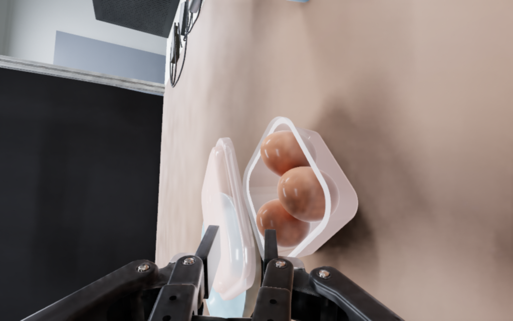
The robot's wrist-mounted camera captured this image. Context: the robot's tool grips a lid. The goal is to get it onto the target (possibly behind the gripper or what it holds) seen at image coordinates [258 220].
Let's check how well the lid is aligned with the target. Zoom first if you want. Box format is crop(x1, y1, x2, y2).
crop(130, 101, 350, 321)
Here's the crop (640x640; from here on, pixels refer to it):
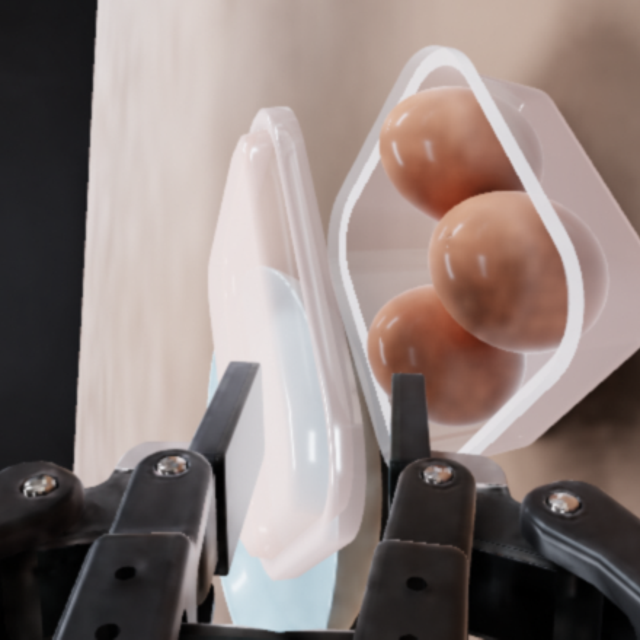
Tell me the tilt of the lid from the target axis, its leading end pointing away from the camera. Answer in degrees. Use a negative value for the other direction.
-8
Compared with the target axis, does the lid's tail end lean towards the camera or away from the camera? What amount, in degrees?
away, 8 deg
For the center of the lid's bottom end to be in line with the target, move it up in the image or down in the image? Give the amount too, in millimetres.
down, 1.7 mm
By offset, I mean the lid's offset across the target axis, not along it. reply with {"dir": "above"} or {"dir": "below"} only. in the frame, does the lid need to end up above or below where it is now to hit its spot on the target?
{"dir": "below"}
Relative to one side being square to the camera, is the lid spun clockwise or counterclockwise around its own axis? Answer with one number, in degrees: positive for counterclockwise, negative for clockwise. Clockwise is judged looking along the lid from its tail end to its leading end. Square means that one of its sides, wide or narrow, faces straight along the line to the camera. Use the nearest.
20
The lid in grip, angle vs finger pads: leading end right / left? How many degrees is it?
right, 68 deg
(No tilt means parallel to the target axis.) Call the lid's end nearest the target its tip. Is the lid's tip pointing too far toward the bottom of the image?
No
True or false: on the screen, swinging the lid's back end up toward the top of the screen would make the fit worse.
False
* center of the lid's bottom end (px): (284, 345)
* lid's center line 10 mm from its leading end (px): (247, 349)
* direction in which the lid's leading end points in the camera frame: [0.94, -0.03, 0.34]
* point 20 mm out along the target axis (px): (307, 350)
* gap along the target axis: 26.4 mm
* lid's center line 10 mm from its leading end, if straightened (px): (248, 347)
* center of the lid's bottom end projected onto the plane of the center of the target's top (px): (373, 341)
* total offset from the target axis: 1.7 mm
